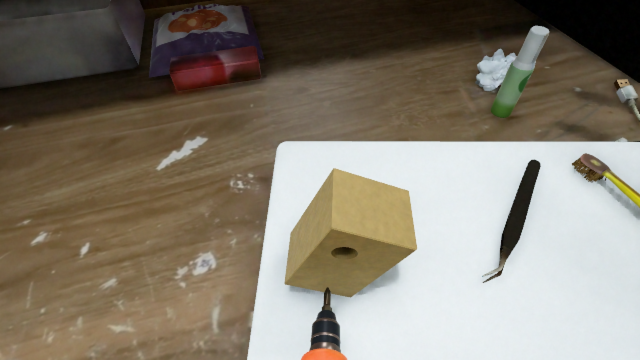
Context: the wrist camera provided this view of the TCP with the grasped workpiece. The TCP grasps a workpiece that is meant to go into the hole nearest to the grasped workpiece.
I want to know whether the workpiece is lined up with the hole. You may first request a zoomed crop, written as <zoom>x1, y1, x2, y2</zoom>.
<zoom>270, 180, 450, 360</zoom>
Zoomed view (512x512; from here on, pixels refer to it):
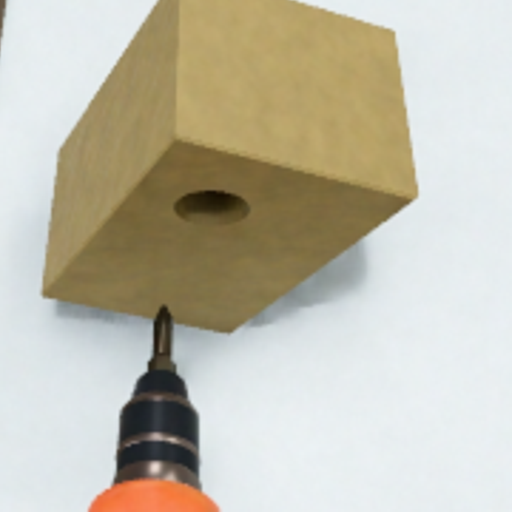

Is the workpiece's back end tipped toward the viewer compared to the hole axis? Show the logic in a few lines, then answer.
If it were straight, the workpiece would be seen about 69° from end-on
It's seen about 53° from end-on
Its back end leans 69 - 53 = 16° toward the viewer, so its leading end points away from the viewer
Final answer: Yes

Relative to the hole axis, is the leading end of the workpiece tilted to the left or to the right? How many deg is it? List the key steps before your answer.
Leading end at [164, 306]
20 mm back along its center line: [159, 429]
If it were straight, that would be at [158, 446]
The difference has a component of 0.7 px to the right
At about 7.27 px/mm, that's 0.7 / 7.27 = 0.1 mm
Its back end leans asin(0.1 / 20) = 0° that way
Final answer: 0°

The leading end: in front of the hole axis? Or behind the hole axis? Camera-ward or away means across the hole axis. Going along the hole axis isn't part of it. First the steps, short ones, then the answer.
Leading end at [164, 306], hole at [211, 208]
Gap along the axis ≈ 13.2 mm
Pushed straight in, it lands at [167, 226]
Its miss has a component of 19.2 px away from the viewer
Scale that way ≈ 2.87 px/mm
Offset = 19.2 / 2.87 = 6.7 mm
Final answer: Behind

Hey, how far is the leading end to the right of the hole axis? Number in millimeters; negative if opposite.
-7.0

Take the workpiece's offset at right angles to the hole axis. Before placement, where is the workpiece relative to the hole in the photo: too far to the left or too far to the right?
It's too far to the left.
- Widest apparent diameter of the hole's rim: 76 px
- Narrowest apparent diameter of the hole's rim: 35 px
